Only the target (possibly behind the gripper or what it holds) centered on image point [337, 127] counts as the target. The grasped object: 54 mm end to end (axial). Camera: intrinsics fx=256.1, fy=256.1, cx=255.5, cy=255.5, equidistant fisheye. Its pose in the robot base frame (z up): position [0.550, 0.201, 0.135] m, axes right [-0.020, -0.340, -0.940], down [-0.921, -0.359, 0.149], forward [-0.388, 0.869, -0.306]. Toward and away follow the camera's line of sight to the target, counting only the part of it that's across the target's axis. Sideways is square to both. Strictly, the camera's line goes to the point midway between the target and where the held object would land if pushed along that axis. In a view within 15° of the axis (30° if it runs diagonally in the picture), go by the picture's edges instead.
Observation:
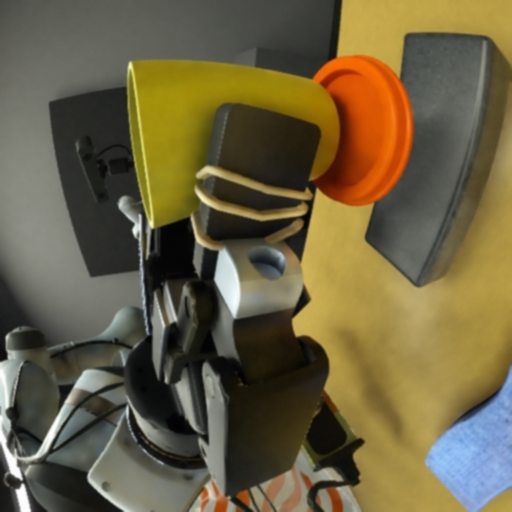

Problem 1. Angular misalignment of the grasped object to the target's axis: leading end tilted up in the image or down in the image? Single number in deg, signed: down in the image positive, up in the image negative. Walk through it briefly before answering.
Leading end at (302, 129)
50 mm back along its center line: (149, 143)
If it were straight, that would be at (148, 132)
The difference has a component of 9.5 px down in the image
At about 3.48 px/mm, that's 9.5 / 3.48 = 2.7 mm
Its rear end leans asin(2.7 / 50) = 3° that way, so its leading end points up in the image
=> -3
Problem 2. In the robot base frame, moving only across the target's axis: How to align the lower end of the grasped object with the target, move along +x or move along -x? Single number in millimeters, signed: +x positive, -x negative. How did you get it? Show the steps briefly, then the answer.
Move down in the image ≈ -1.8 mm, along [-0.99, 0.12, 0.00]
Move farther from the camera ≈ -10.6 mm, along [0.12, 0.99, 0.00]
x: -1.8 × -0.99 + -10.6 × 0.12 = 0.5 mm
=> 0.5
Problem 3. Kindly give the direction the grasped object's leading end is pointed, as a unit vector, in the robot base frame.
[0.07, 0.16, -0.98]
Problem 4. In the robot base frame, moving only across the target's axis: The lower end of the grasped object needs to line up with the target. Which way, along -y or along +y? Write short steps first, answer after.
Move down in the image ≈ -1.8 mm, along [-0.99, 0.12, 0.00]
Move farther from the camera ≈ -10.6 mm, along [0.12, 0.99, 0.00]
y: -1.8 × 0.12 + -10.6 × 0.99 = -10.7 mm
=> -y
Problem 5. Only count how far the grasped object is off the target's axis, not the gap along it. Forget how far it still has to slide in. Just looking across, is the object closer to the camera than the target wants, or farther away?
farther away
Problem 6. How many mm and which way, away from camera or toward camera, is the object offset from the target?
10.6 mm away from the camera.
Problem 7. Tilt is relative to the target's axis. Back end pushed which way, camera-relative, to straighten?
Away from the camera.
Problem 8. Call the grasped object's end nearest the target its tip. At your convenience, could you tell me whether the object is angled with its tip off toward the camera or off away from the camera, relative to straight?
Away
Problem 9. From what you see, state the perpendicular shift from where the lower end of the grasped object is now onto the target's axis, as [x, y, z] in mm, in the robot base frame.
[0.5, -10.7, 0.0]
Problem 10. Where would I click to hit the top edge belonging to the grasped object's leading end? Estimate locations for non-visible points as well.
(302, 78)
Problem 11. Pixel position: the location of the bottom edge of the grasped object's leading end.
(301, 179)
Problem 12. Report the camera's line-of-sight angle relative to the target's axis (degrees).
53
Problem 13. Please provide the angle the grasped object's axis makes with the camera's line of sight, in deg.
51
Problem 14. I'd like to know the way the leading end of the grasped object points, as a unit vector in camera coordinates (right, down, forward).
[0.87, -0.27, 0.41]
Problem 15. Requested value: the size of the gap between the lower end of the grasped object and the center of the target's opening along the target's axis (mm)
6.8
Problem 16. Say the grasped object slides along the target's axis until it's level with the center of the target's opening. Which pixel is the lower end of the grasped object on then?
(318, 130)
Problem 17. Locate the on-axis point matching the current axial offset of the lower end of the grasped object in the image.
(319, 125)
